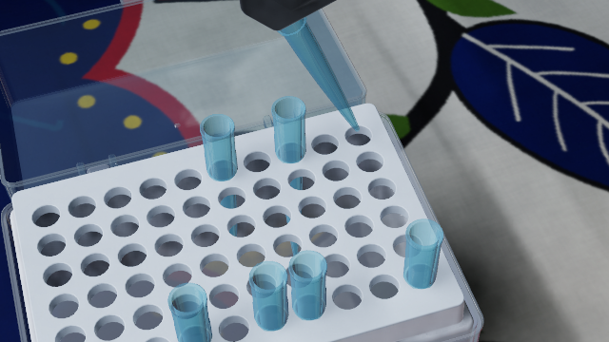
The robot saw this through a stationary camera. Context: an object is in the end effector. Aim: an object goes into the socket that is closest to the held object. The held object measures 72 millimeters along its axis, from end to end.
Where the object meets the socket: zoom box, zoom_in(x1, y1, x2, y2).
zoom_in(300, 50, 410, 160)
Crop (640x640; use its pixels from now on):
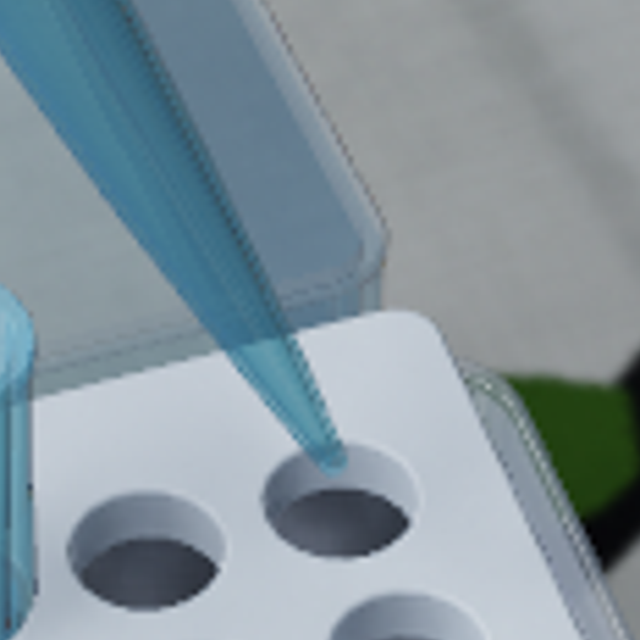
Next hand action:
Tilt the object's top 19° right and 6° to the far side, pivoting on its bottom. Then push it straight in.
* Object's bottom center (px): [334, 463]
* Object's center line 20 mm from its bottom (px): [198, 241]
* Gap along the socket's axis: 2.9 mm
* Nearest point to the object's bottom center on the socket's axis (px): [341, 460]
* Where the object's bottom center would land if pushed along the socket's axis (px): [334, 501]
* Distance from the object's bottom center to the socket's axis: 0.4 mm
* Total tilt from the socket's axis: 20°
